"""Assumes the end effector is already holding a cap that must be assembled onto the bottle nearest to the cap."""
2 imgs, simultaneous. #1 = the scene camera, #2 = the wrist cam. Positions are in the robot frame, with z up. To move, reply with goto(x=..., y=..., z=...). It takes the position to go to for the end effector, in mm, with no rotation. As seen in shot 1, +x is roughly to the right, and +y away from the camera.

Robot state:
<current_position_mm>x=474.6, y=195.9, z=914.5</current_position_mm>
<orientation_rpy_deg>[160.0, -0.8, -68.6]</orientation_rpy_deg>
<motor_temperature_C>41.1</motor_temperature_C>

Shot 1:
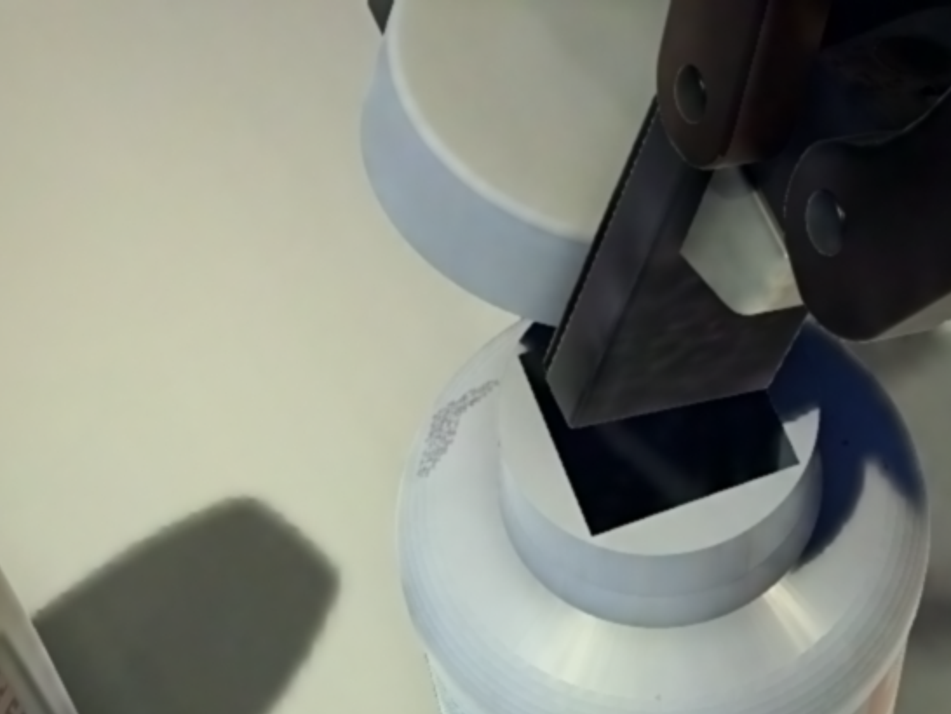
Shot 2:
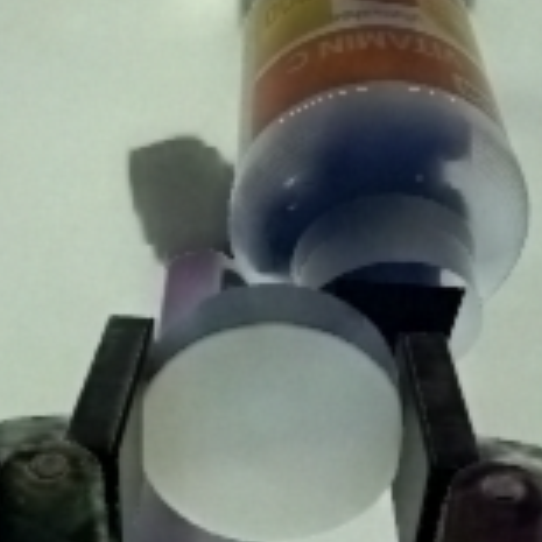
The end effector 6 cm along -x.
goto(x=414.6, y=195.9, z=914.5)

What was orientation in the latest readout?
[160.0, -0.8, -68.6]

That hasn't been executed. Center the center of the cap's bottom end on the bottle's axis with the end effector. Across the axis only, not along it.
goto(x=482.1, y=177.8, z=914.5)
